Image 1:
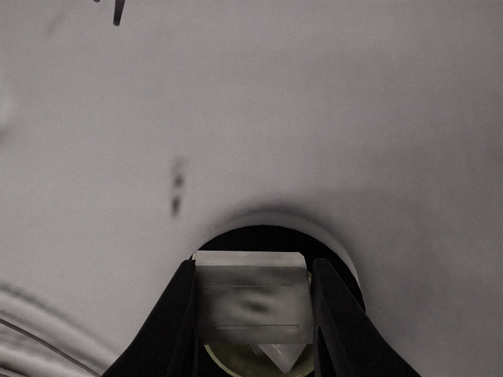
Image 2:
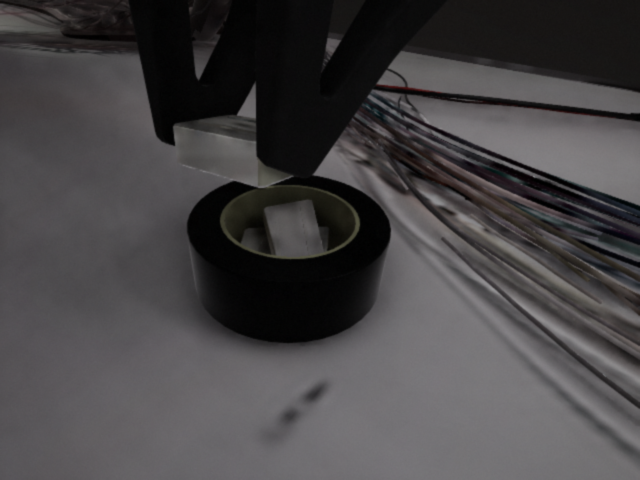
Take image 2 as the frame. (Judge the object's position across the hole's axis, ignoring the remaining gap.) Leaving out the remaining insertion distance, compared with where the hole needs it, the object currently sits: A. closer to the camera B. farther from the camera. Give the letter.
A
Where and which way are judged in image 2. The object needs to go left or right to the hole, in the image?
Right
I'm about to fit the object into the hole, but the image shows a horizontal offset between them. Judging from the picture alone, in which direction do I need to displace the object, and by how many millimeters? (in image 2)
Right, 11 mm.
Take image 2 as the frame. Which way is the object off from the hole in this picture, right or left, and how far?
Left, 11 mm
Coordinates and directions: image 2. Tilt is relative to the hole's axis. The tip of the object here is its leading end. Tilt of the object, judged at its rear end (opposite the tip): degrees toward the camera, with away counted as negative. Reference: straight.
-10°
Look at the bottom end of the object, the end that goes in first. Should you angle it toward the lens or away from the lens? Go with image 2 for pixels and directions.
away
